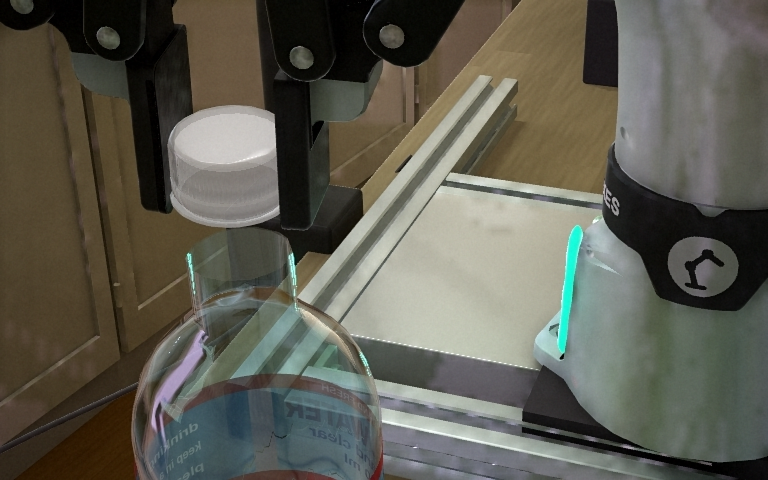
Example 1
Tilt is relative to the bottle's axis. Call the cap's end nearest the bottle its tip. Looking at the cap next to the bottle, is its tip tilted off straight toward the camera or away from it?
Its tip is tilted off away from the camera.
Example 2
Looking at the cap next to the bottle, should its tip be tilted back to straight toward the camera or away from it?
Its tip should be tilted back toward the camera.
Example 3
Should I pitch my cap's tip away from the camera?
No.
